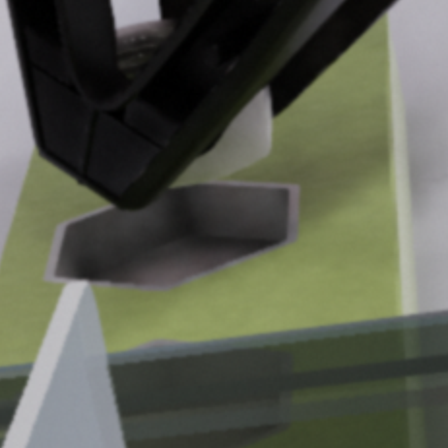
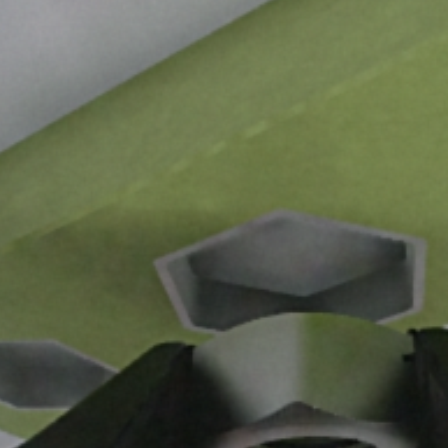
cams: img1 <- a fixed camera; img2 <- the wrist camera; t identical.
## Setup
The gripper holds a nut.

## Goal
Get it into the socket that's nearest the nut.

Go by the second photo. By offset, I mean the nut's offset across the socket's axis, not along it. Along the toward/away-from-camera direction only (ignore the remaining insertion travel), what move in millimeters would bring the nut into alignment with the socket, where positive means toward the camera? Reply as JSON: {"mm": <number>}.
{"mm": -3.0}
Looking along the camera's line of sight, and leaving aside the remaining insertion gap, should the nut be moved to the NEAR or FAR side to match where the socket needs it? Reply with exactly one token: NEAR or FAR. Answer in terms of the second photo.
FAR
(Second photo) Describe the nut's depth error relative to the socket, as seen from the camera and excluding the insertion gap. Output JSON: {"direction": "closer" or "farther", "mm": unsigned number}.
{"direction": "closer", "mm": 3.0}
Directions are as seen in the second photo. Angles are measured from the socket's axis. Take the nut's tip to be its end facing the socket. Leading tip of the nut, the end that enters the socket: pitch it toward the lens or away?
Toward the lens
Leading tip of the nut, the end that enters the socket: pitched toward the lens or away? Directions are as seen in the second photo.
Away
